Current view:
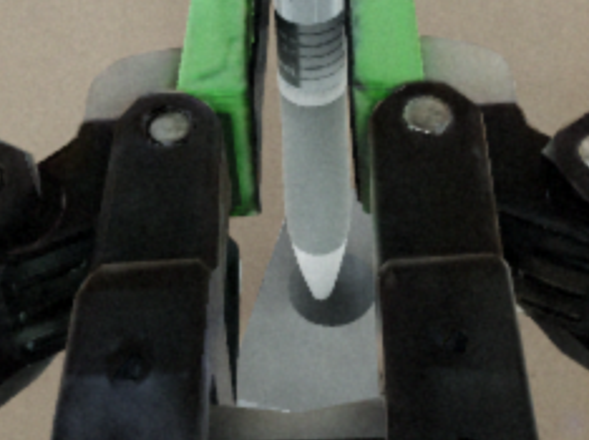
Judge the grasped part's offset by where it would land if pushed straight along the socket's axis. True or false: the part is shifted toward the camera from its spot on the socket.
True
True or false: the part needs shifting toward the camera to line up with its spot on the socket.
False
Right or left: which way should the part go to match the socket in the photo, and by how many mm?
Right, 1.9 mm
